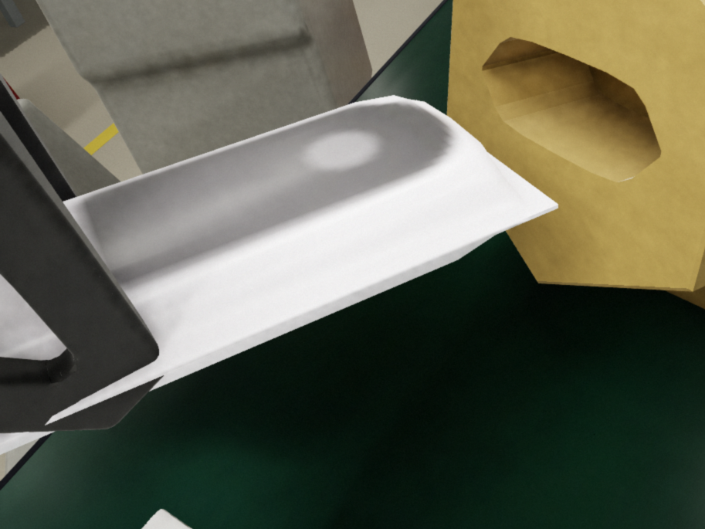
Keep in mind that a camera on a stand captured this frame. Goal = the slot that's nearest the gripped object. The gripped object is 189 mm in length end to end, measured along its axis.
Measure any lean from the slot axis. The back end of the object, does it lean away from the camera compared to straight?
Yes
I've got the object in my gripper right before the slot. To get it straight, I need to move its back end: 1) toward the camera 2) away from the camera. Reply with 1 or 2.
1
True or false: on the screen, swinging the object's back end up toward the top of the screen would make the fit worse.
False
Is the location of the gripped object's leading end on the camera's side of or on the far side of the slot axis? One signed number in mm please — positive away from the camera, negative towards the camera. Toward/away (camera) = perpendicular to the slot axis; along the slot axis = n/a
0
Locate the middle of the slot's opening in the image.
[561, 106]
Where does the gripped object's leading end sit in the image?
[478, 147]
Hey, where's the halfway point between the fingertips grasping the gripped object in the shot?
[107, 322]
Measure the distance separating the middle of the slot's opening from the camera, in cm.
18.1 cm
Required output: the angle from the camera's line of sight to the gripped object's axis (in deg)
64°
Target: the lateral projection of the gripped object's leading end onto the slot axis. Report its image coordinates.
[473, 131]
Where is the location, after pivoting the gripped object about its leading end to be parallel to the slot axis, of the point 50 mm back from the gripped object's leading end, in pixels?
[256, 213]
